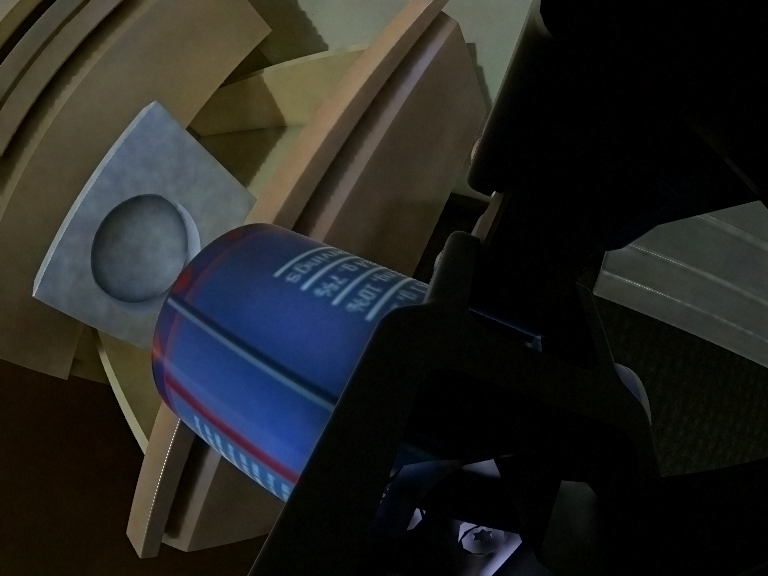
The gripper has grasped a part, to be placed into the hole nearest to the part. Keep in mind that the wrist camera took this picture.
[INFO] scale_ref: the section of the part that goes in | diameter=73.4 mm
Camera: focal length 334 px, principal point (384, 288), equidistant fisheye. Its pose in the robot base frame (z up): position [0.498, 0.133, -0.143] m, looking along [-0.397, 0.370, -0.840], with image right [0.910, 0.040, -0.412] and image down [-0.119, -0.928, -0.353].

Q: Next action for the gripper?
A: Tilt the part's tail end 10 degrees to the left and 11 degrees toward the top of the picture, pivoting on its leading end. Shift the part 0.7 mm to the left. Then guide it straight in.

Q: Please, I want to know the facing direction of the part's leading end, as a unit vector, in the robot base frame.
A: [-0.87, 0.41, 0.25]

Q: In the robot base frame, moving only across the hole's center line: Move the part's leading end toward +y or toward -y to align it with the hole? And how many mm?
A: 0.6 mm -y

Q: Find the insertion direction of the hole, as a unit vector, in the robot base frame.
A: [-0.90, 0.43, 0.00]

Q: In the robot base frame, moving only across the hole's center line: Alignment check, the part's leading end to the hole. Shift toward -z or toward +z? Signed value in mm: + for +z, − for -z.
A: +0.3
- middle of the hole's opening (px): (147, 256)
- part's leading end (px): (240, 327)
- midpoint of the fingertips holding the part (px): (420, 396)
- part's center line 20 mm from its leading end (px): (284, 354)
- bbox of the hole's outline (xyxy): [90, 194, 200, 314]
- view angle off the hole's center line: 20 degrees
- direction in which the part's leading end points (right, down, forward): [-0.88, -0.37, 0.29]
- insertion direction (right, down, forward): [-0.81, -0.29, 0.52]
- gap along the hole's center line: 112.8 mm
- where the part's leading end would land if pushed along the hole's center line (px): (148, 255)
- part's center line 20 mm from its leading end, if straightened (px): (274, 351)
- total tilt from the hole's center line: 15 degrees
